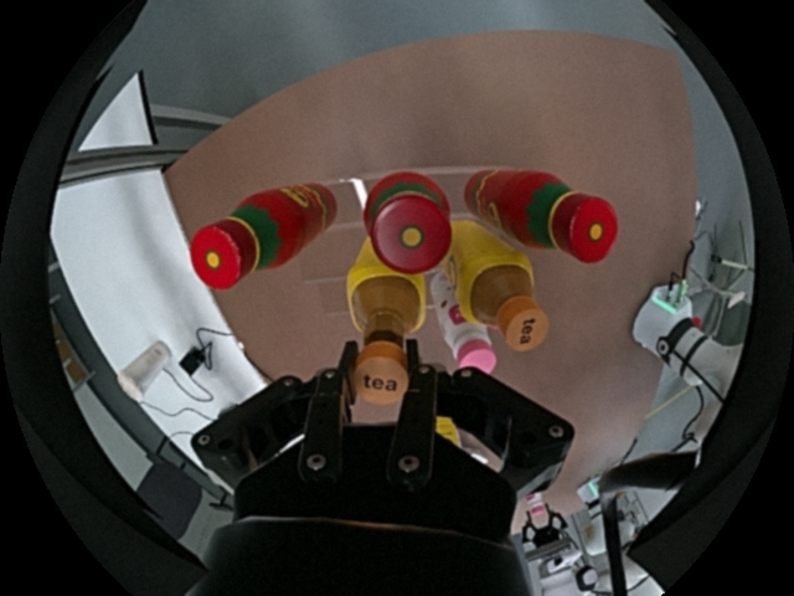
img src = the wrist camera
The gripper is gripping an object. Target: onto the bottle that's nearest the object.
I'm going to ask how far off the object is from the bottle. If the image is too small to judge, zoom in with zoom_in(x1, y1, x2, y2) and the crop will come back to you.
zoom_in(330, 300, 460, 430)
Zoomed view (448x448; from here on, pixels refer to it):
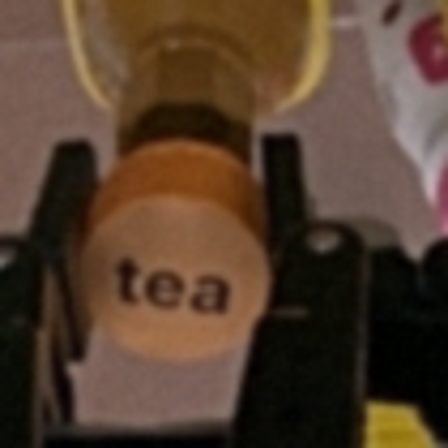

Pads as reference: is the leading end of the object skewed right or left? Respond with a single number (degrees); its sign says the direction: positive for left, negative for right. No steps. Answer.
-1

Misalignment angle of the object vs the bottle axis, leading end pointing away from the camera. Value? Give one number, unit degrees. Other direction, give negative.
10

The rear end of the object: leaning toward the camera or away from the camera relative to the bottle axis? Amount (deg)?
Toward, 10 degrees

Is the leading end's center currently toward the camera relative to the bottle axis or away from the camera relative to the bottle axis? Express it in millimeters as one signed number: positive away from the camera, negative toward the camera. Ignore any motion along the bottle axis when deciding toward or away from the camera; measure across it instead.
9

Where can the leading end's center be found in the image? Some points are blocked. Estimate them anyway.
(182, 218)

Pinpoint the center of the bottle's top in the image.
(184, 153)

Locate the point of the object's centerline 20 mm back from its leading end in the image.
(174, 281)

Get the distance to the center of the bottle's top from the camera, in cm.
16.6 cm

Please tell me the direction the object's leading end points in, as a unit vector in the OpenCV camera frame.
[0.01, -0.28, 0.96]

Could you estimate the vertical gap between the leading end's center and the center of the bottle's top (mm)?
7 mm

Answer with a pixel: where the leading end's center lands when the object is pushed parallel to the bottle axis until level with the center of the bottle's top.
(183, 192)

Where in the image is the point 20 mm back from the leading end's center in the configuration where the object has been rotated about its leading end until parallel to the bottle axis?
(176, 298)
